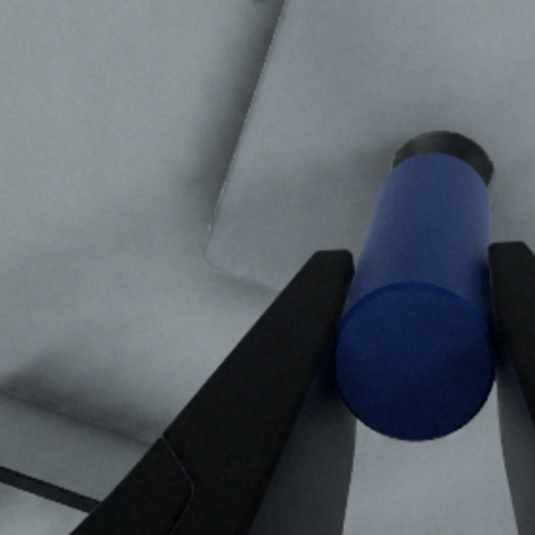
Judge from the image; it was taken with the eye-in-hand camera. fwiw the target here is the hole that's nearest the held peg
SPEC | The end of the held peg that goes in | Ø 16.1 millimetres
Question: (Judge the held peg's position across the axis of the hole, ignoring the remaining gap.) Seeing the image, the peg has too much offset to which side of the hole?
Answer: The left
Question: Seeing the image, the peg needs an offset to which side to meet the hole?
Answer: The right
